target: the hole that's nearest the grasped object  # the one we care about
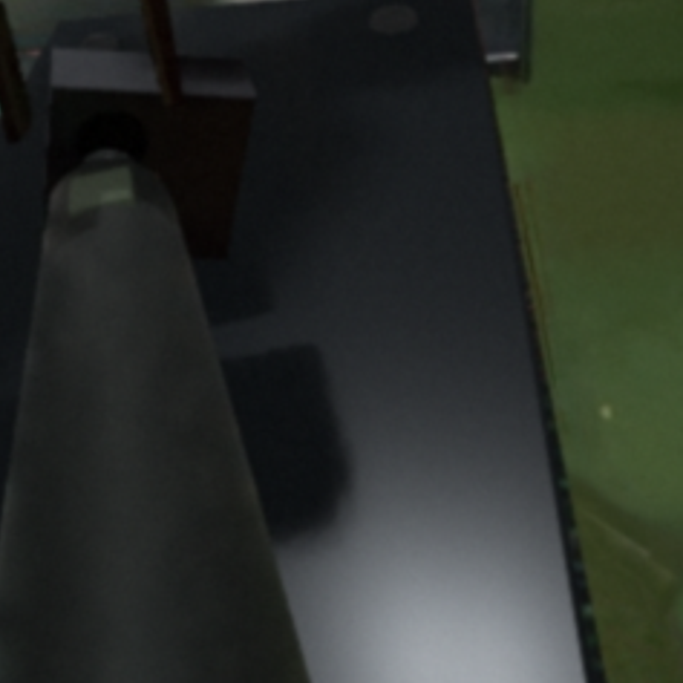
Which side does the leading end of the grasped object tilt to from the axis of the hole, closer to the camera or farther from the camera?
Farther

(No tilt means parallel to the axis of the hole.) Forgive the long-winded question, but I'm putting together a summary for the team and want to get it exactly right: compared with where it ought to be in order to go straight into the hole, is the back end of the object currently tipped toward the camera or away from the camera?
Toward

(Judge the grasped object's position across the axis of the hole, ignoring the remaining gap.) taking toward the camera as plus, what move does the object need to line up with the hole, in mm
+6.0 mm
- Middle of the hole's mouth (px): (111, 144)
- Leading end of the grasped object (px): (108, 182)
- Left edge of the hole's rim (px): (74, 146)
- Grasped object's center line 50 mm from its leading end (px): (112, 244)
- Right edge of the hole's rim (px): (148, 141)
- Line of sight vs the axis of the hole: 33 deg
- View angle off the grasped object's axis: 19 deg
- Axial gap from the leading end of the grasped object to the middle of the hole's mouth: 13.3 mm
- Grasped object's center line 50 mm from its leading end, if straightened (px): (117, 286)
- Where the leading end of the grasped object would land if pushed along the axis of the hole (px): (107, 159)
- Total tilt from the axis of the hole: 16 deg
